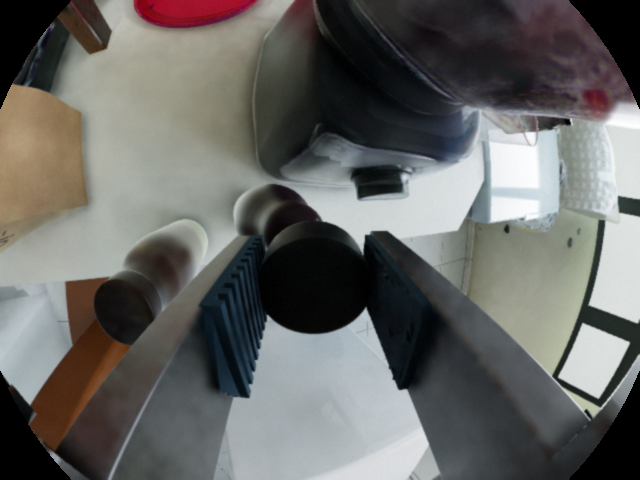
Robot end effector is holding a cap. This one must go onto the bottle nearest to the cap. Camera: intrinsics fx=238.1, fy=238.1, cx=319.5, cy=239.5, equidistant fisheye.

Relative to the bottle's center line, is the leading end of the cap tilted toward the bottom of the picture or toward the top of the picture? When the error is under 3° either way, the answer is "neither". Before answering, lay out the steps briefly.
Leading end at [313, 267]
10 mm back along its center line: [314, 284]
If it were straight, that would be at [325, 276]
The difference has a component of 7.0 px toward the bottom of the picture
At about 3.32 px/mm, that's 7.0 / 3.32 = 2.1 mm
Its back end leans asin(2.1 / 10) = 12° that way, so its leading end points toward the top of the picture
Answer: up
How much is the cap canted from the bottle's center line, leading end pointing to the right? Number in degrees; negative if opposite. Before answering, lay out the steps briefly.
Leading end at [313, 267]
10 mm back along its center line: [314, 284]
If it were straight, that would be at [325, 276]
The difference has a component of 10.3 px to the left
At about 3.34 px/mm, that's 10.3 / 3.34 = 3.1 mm
Its back end leans asin(3.1 / 10) = 18° that way, so its leading end points to the right
Answer: 18
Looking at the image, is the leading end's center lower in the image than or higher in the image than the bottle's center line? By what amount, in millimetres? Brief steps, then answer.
Leading end at [313, 267], bottle at [299, 235]
Gap along the axis ≈ 23.1 mm
Pushed straight on, it lands at [294, 251]
Its miss has a component of 15.6 px toward the bottom of the picture
Scale that way ≈ 2.41 px/mm
Offset = 15.6 / 2.41 = 6.5 mm
Answer: lower, 6.5 mm
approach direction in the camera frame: [-0.36, -0.17, 0.92]
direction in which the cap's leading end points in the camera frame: [-0.05, -0.38, 0.92]
